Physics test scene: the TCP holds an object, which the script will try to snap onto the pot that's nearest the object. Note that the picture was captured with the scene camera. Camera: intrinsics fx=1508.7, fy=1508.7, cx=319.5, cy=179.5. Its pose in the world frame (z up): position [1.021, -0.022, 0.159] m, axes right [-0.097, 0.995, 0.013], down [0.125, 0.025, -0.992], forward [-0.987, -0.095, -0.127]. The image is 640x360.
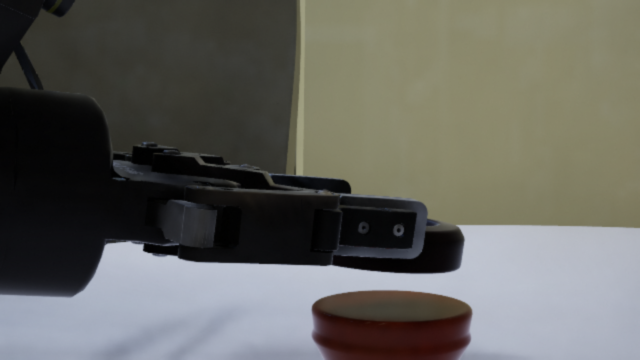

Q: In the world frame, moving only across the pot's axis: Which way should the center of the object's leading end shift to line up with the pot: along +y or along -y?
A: +y
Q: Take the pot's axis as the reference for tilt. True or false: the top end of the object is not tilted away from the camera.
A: False
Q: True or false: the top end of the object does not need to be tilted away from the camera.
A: True
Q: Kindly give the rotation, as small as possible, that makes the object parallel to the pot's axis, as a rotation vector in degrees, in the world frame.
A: [4, 3, 0]
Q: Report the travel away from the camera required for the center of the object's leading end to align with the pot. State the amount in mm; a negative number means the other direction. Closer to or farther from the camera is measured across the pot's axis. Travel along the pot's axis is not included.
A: 4
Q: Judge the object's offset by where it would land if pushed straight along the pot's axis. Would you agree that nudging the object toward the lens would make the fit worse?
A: Yes
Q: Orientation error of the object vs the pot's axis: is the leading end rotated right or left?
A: left
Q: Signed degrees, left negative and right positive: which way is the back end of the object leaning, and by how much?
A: +4.1°
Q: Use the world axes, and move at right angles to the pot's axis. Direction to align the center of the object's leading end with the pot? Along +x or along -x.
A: -x
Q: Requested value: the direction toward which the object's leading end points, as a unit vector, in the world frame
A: [0.05, -0.07, -1.00]
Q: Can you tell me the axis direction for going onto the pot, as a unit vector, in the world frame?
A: [0.00, 0.00, -1.00]
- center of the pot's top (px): (392, 305)
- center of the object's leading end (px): (378, 261)
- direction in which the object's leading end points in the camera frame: [-0.09, 0.99, 0.08]
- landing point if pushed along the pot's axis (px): (377, 306)
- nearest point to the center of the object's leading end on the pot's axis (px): (392, 259)
